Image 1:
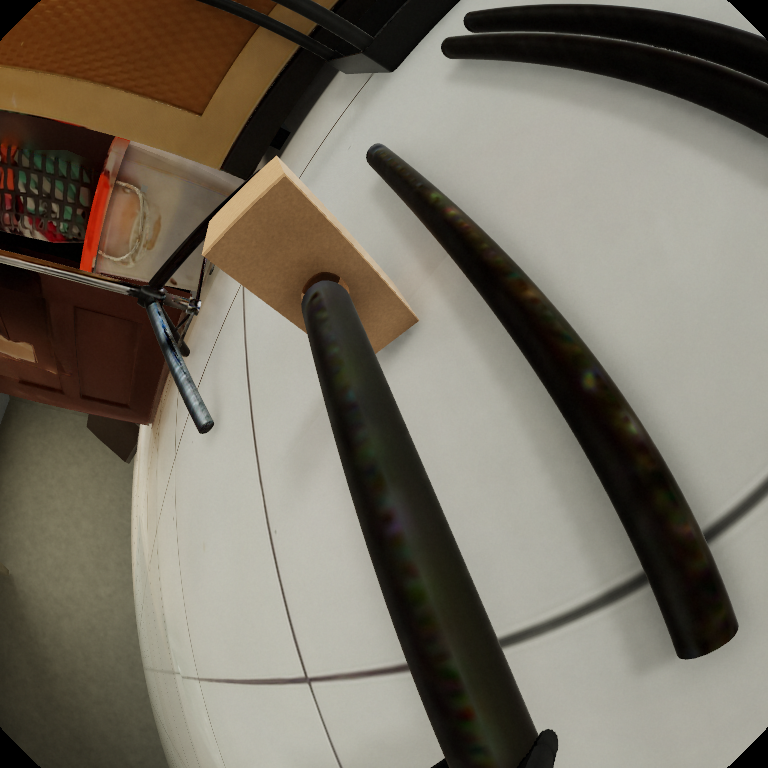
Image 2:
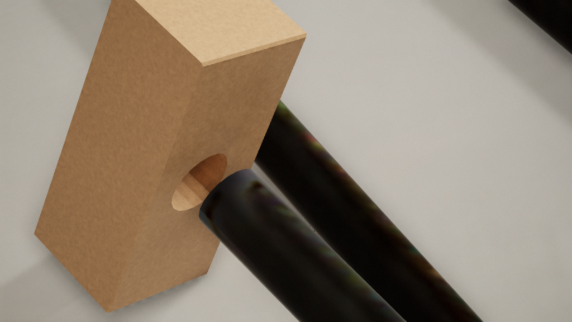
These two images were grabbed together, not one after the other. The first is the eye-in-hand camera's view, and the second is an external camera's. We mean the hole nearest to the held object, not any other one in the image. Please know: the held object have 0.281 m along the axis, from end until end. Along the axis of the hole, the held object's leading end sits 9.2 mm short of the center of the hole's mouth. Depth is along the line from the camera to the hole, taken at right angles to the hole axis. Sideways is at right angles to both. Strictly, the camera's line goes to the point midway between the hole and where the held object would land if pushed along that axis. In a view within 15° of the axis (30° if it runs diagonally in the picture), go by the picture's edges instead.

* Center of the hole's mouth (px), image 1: (324,294)
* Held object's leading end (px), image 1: (325,302)
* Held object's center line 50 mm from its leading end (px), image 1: (362,412)
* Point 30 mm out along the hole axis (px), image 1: (344,344)
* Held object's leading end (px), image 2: (226,195)
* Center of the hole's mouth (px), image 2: (200,182)
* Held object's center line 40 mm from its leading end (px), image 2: (327,296)
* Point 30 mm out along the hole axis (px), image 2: (274,255)
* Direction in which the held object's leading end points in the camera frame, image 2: [-0.64, -0.62, 0.45]
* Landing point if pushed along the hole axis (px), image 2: (204,173)
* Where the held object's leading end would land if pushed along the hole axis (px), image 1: (320,289)
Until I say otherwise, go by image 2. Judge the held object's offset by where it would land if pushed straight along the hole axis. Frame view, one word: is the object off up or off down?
up
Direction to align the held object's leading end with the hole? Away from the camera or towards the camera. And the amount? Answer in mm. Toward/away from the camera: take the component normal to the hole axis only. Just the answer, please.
Away, 1.7 mm
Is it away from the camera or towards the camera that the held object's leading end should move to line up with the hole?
Away
